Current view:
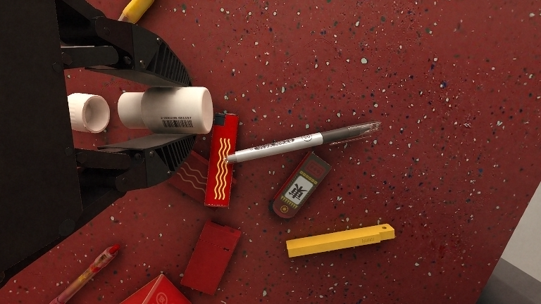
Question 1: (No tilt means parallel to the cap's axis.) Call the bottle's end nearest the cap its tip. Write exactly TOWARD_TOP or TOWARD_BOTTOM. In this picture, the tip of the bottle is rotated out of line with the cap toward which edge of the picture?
TOWARD_BOTTOM

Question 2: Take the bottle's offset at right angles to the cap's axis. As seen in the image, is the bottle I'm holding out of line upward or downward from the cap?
upward

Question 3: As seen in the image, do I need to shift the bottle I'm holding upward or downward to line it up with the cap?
downward

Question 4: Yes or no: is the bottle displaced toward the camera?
Yes
